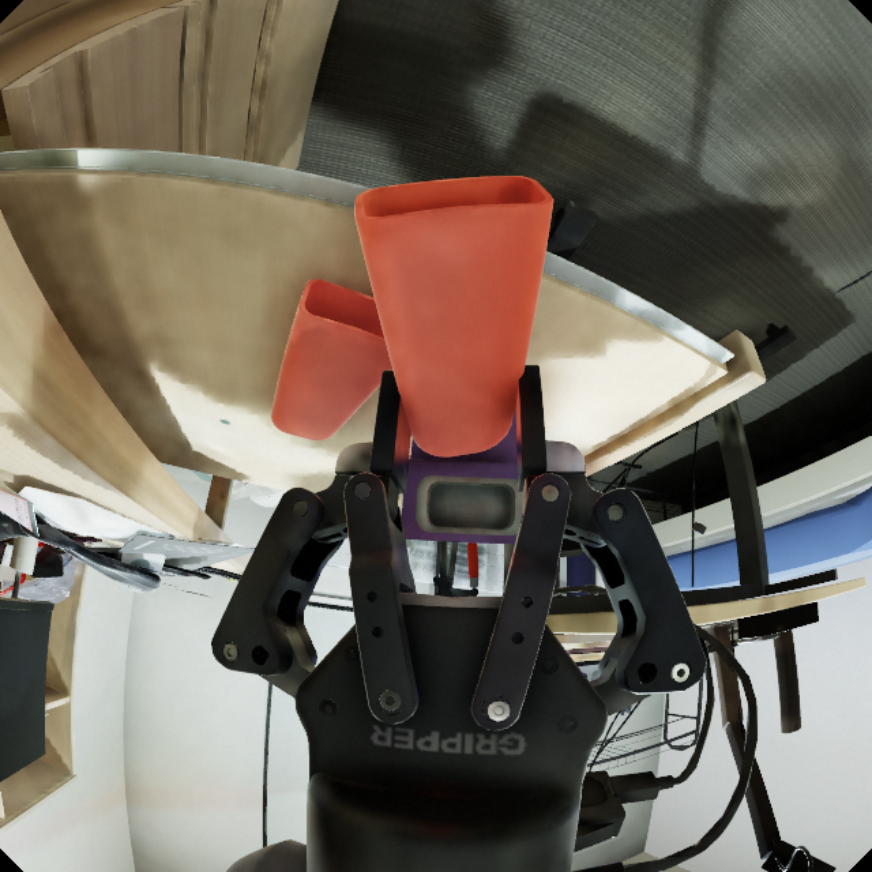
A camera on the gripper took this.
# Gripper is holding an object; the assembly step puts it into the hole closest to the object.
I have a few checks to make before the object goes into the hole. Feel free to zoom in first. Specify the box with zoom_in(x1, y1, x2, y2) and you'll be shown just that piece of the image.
zoom_in(130, 110, 620, 600)
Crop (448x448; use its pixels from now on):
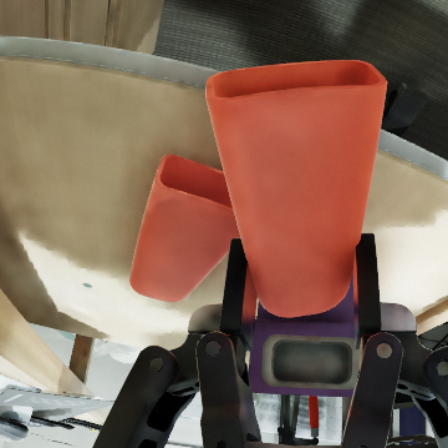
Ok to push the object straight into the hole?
No. Tilt the object's rear end 22° down in the image, pivoting on its leading end. Roll it 12° clockwise, as seen from its rear end. Shift the object 5 mm right and 26 mm down in the image. Then slide it straight in.
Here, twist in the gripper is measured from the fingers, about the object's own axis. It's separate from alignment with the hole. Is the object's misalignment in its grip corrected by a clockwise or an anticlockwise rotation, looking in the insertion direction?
Clockwise
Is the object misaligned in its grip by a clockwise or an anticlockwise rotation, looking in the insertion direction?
Anticlockwise
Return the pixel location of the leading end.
(302, 302)
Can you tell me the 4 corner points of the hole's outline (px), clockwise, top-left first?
(272, 339), (353, 342), (351, 384), (270, 381)
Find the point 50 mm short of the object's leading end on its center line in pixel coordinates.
(300, 221)
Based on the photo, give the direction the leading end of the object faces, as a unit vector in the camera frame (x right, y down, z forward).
[0.06, 0.56, 0.82]
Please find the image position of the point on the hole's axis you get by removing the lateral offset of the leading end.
(313, 360)
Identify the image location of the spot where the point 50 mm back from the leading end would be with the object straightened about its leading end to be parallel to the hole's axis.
(303, 271)
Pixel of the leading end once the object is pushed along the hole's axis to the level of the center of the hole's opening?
(302, 309)
